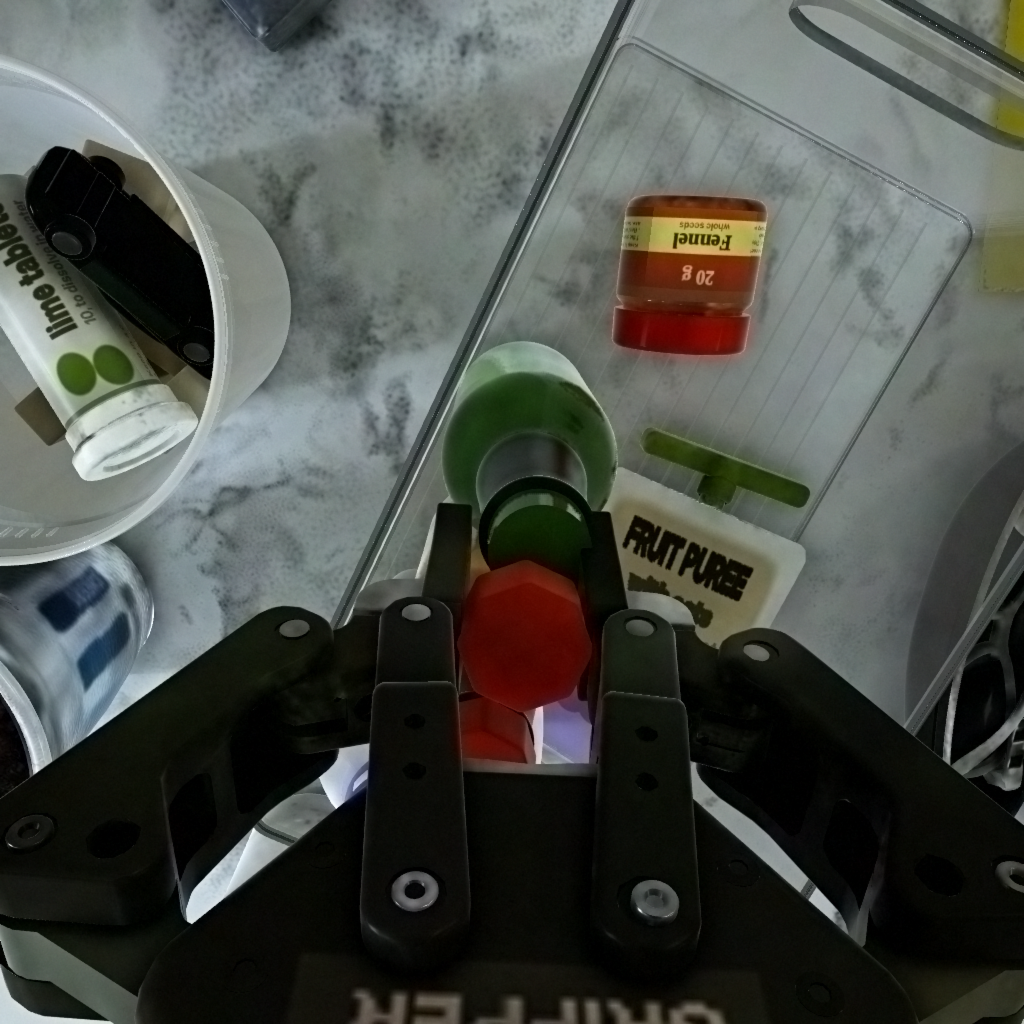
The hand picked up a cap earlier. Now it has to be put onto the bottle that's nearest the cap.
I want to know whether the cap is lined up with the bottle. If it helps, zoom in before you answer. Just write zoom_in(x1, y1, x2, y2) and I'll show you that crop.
zoom_in(320, 470, 630, 780)
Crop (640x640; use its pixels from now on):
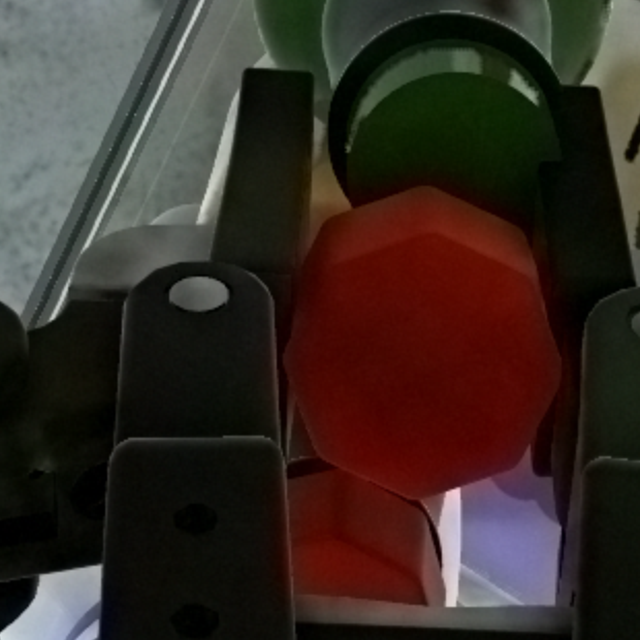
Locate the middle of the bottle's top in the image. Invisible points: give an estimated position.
[455, 177]
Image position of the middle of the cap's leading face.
[418, 317]
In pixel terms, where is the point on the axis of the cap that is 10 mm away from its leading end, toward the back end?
[421, 352]
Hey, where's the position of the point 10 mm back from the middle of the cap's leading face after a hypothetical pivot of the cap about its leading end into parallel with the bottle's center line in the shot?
[419, 361]
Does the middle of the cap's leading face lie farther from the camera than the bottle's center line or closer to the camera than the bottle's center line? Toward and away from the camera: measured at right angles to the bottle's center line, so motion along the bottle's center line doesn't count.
farther
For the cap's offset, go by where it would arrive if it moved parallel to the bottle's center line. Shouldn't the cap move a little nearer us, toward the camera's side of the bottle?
Yes
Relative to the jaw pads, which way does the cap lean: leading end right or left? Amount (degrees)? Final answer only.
left, 0.3°
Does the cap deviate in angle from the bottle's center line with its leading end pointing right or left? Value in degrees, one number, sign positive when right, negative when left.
-1.0
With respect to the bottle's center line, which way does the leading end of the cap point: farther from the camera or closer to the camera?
farther
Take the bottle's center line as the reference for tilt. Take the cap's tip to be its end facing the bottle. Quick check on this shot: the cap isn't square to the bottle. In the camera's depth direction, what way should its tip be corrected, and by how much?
Toward the camera, 4.4°
